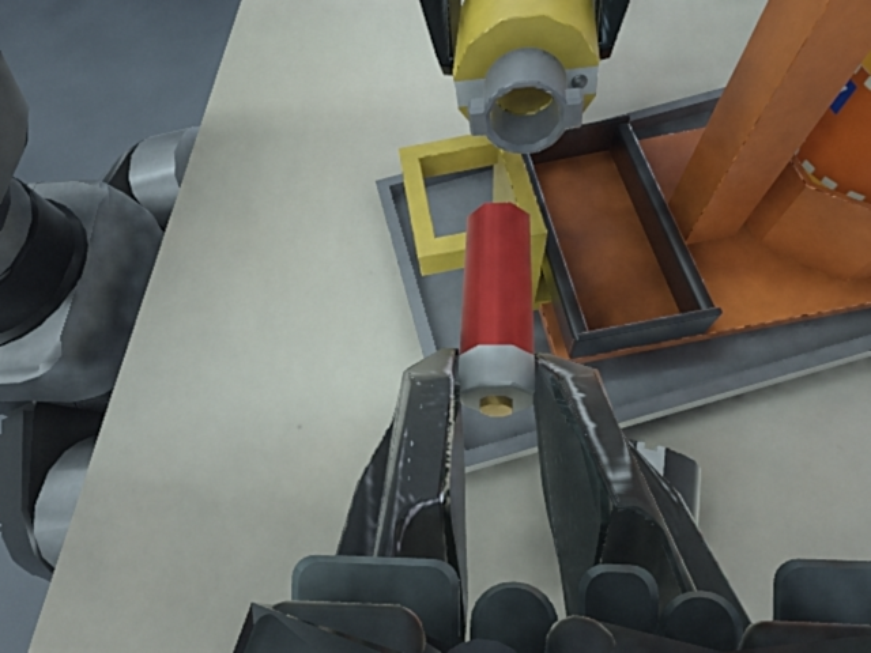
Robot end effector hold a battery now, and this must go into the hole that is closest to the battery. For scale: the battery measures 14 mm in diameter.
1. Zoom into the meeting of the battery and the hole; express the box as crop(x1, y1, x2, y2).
crop(290, 30, 720, 460)
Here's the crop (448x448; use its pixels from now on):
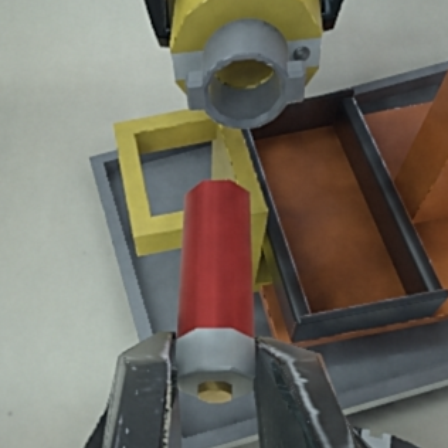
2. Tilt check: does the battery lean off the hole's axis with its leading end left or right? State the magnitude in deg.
Left, 1°
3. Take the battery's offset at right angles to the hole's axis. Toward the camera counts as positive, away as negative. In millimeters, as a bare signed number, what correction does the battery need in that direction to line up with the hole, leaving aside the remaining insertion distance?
10.3
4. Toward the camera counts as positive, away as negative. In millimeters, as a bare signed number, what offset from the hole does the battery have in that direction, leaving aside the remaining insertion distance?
-10.3
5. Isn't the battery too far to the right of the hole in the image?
No
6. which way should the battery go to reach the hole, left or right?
right
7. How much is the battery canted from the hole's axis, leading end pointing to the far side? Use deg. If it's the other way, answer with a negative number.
1
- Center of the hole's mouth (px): (244, 94)
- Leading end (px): (217, 200)
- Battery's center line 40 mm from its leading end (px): (215, 366)
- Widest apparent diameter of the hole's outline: 77 px
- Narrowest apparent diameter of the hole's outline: 63 px
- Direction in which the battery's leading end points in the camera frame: [0.07, -0.86, 0.51]
